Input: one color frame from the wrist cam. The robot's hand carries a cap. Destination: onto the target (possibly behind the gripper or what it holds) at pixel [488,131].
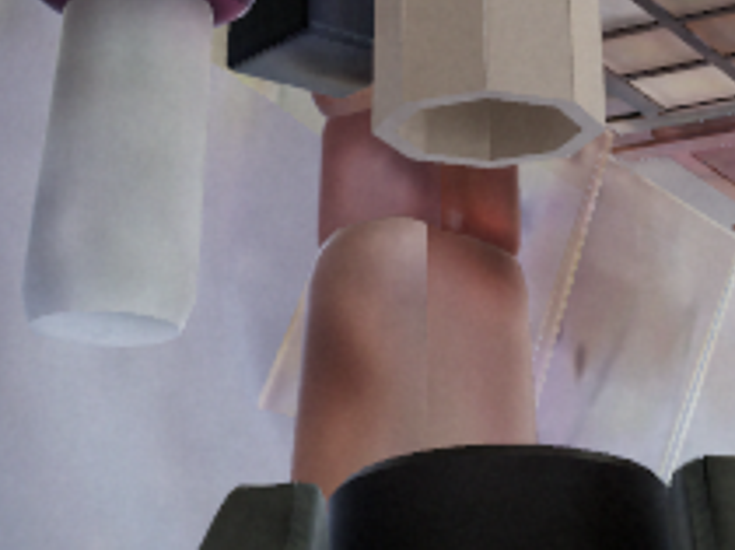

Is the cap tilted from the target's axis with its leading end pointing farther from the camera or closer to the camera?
Farther

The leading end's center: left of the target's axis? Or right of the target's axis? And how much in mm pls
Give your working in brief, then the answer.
Leading end at (500, 492), target at (488, 131)
Gap along the axis ≈ 21.6 mm
Pushed straight on, it lands at (494, 114)
Its miss has a component of 6.0 px right
Scale that way ≈ 15.4 px/mm
Offset = 6.0 / 15.4 = 0.4 mm
Answer: Right, 0.4 mm

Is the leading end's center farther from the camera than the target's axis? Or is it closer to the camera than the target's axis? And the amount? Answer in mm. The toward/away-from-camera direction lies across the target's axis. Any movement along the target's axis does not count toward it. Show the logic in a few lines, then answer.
Leading end at (500, 492), target at (488, 131)
Gap along the axis ≈ 21.6 mm
Pushed straight on, it lands at (494, 114)
Its miss has a component of 16.1 px closer to the camera
Scale that way ≈ 5.14 px/mm
Offset = 16.1 / 5.14 = 3.1 mm
Answer: Closer, 3.1 mm
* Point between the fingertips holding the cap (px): (499, 547)
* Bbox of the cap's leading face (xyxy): [327, 439, 674, 538]
